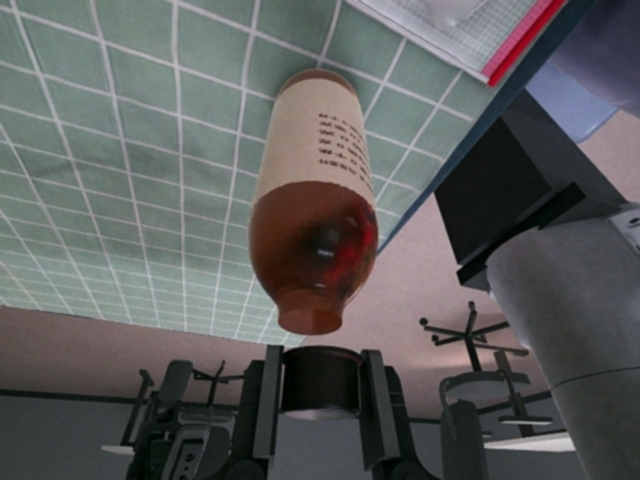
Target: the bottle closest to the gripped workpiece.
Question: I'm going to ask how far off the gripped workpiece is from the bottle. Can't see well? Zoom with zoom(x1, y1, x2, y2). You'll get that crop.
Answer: zoom(220, 300, 370, 450)
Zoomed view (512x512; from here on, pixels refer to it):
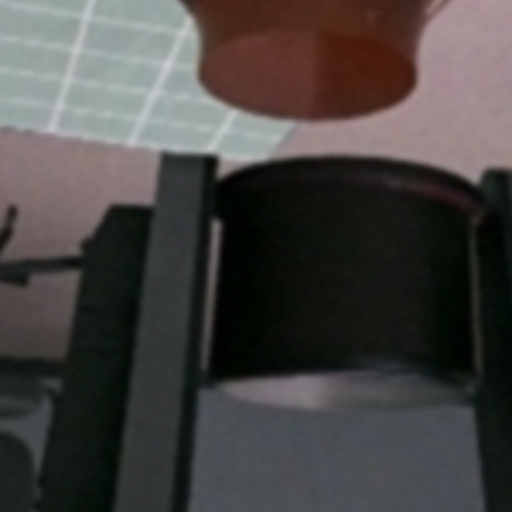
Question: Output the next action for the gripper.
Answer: Move the gripped workpiece 5.1 mm left and 12.6 mm toward the camera. Then guide it straight on.
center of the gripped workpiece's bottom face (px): [347, 198]
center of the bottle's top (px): [307, 79]
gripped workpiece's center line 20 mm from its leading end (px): [343, 384]
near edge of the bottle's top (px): [307, 29]
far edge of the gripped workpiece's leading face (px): [344, 234]
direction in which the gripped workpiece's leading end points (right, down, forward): [0.02, -0.80, 0.60]
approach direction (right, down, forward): [0.01, -0.78, 0.63]
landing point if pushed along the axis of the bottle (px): [348, 121]
